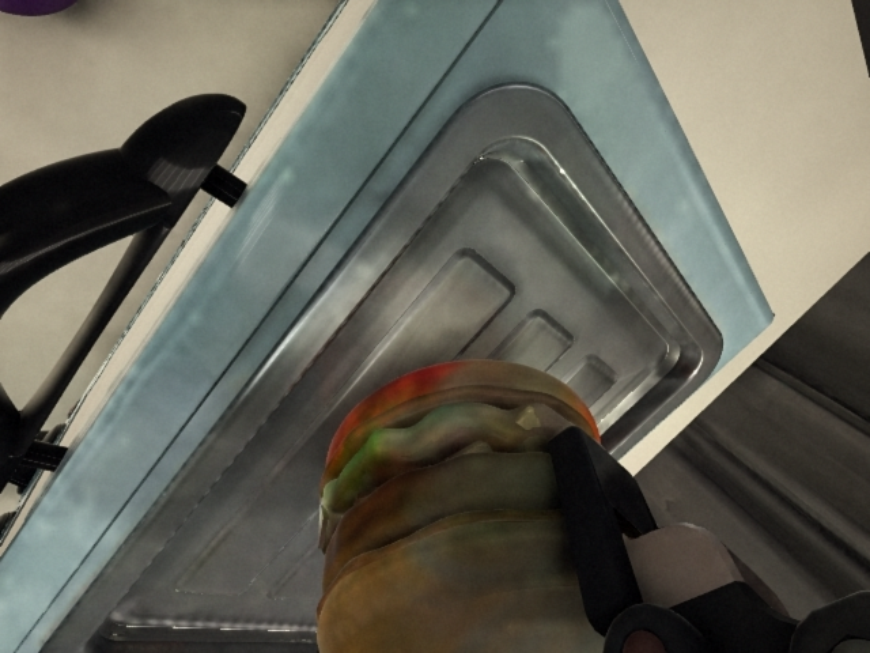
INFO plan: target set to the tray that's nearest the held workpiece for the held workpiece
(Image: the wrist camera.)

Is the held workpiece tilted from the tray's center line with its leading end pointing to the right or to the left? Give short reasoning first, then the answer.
Leading end at (461, 452)
30 mm back along its center line: (481, 555)
If it were straight, that would be at (507, 546)
The difference has a component of 27.3 px to the left
At about 4.17 px/mm, that's 27.3 / 4.17 = 6.5 mm
Its tail end leans asin(6.5 / 30) = 13° that way, so its leading end points to the right
Answer: Right
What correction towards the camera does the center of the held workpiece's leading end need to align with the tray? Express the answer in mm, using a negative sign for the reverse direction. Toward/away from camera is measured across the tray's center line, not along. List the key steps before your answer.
Leading end at (461, 452), tray at (418, 500)
Gap along the axis ≈ 9.9 mm
Pushed straight in, it lands at (449, 428)
Its miss has a component of 52.2 px nearer to the camera
Scale that way ≈ 1.83 px/mm
Offset = 52.2 / 1.83 = 28.5 mm
Answer: -28.5
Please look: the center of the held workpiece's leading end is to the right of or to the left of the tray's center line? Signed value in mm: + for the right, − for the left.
+18.4
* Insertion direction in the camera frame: [-0.32, -0.51, 0.80]
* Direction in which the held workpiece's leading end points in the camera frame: [-0.11, -0.57, 0.81]
